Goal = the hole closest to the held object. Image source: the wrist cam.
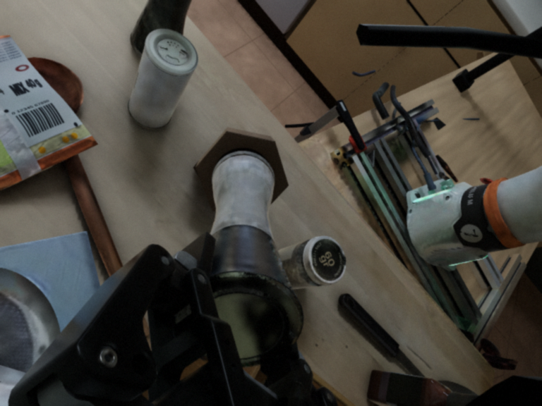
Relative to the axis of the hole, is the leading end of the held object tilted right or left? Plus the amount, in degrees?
right, 3°

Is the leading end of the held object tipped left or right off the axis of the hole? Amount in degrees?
right, 3°

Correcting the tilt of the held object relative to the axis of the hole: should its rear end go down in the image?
no

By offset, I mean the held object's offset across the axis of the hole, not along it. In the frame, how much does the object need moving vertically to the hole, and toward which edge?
2.7 mm, toward the bottom edge

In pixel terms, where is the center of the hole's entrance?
(243, 177)

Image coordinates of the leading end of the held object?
(243, 181)

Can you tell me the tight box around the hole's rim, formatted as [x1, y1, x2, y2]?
[213, 147, 272, 204]

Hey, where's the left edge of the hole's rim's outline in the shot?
(213, 177)

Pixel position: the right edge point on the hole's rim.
(272, 176)

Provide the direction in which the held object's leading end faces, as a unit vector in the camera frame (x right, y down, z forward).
[-0.06, -0.44, 0.90]

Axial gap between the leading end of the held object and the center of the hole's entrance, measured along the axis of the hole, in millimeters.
Hard to tell from nearly end-on: about 22 to 60 mm. A look from the side would help.

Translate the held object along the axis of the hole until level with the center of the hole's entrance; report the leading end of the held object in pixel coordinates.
(242, 174)
